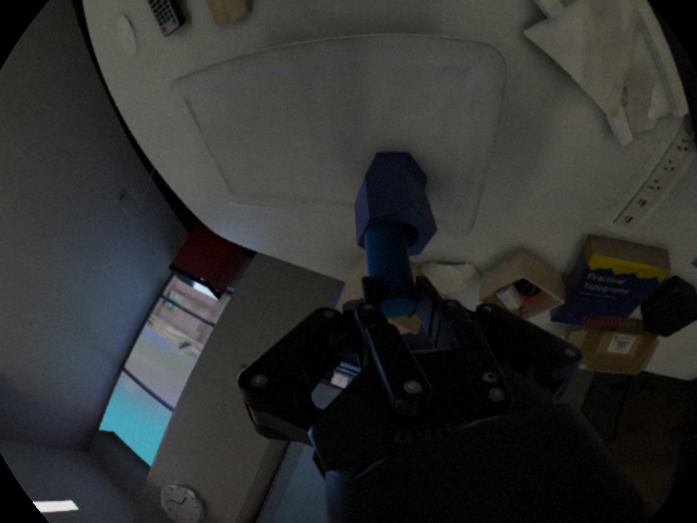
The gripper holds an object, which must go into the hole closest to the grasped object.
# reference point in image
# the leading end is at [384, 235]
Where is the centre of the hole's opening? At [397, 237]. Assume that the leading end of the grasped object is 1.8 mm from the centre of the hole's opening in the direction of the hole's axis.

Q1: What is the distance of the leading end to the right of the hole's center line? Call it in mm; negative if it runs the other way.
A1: -9.3
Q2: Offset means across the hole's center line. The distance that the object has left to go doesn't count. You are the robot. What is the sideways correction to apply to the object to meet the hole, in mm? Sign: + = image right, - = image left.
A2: +9.3 mm
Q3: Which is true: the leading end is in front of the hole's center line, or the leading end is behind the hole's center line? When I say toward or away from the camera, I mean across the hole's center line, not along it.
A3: in front
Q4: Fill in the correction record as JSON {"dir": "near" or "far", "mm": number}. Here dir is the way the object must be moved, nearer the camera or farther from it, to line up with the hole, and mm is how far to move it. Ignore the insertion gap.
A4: {"dir": "far", "mm": 7.8}
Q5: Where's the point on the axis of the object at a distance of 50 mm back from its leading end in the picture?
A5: [392, 296]
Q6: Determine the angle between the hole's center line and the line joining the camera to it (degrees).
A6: 51 degrees
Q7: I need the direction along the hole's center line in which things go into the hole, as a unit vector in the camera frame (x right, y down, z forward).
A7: [-0.03, -0.82, 0.58]
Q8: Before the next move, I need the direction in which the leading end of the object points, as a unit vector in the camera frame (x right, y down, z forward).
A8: [-0.04, -0.82, 0.56]
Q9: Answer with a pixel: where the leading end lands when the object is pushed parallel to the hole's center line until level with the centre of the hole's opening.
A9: [384, 233]
